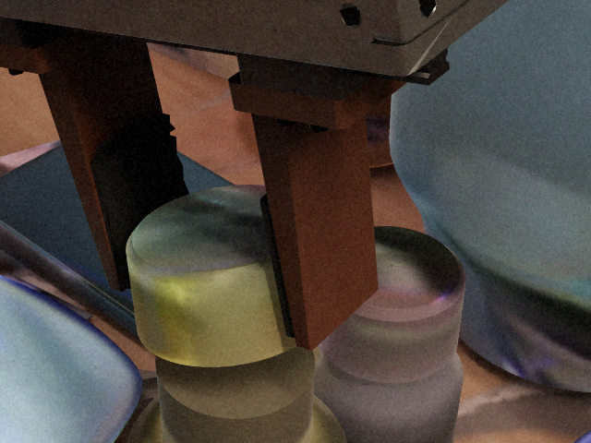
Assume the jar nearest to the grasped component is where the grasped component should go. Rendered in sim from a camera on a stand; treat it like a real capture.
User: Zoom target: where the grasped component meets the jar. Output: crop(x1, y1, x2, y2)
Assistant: crop(90, 143, 390, 443)
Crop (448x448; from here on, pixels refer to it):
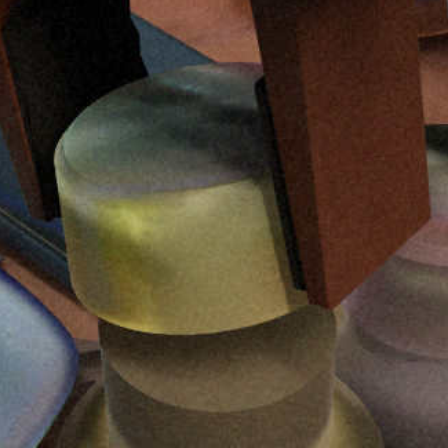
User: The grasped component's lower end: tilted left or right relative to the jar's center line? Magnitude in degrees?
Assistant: 6.6 deg right
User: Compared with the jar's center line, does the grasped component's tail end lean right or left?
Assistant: left
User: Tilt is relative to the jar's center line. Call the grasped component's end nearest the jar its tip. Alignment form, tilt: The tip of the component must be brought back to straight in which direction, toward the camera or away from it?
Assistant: The tip must be brought back 11.6° away from the camera.
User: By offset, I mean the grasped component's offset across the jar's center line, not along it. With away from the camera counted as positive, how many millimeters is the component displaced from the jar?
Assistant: 8 mm
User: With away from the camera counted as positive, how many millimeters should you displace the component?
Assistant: -8 mm
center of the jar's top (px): (218, 323)
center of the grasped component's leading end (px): (217, 250)
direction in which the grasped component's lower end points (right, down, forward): [0.11, 0.89, 0.44]
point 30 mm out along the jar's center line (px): (216, 177)
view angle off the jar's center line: 46.2 deg
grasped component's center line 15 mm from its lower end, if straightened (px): (216, 178)
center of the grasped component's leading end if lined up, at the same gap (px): (217, 286)
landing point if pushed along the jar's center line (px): (217, 286)
